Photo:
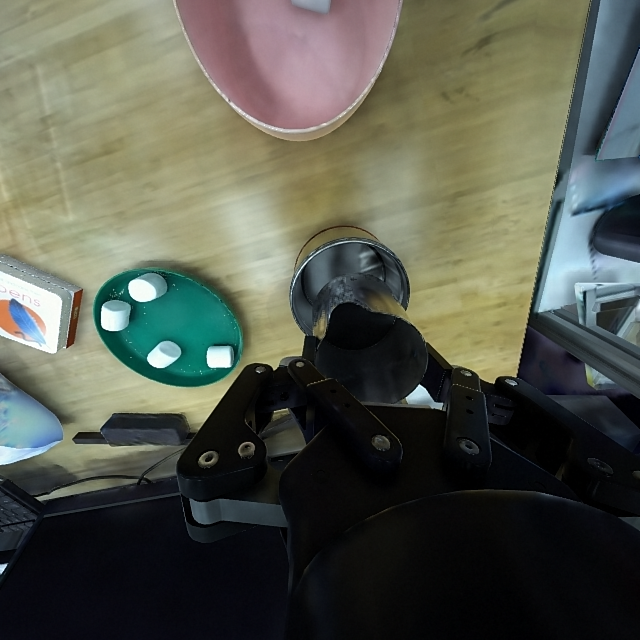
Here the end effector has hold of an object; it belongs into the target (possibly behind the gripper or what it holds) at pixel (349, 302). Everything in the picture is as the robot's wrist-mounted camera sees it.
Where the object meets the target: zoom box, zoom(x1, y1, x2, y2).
zoom(210, 170, 500, 460)
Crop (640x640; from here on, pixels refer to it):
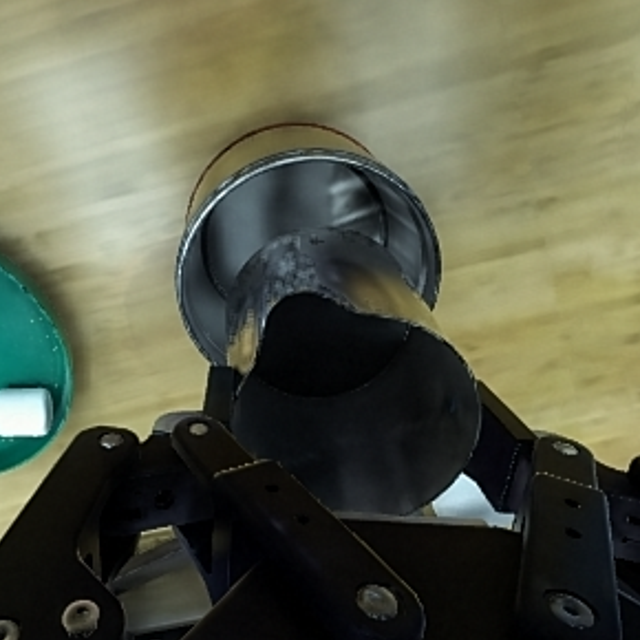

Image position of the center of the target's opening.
[308, 291]

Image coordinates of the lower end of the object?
[318, 319]

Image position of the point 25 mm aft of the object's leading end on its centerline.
[326, 342]

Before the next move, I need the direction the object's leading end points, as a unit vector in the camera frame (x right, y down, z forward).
[0.02, -0.38, 0.92]

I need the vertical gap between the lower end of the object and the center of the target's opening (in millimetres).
7.8

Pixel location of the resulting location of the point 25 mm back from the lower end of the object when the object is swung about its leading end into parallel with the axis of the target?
[328, 350]

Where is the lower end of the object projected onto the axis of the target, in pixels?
[311, 299]

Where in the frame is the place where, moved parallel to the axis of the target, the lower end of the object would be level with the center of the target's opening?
[316, 310]

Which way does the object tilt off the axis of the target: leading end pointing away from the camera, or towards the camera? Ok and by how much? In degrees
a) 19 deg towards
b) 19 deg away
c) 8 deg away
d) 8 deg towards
c

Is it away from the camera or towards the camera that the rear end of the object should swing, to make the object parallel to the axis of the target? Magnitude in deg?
8 deg away

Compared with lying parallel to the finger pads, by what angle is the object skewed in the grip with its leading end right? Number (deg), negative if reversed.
0

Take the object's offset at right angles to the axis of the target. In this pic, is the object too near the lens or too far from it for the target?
Too far
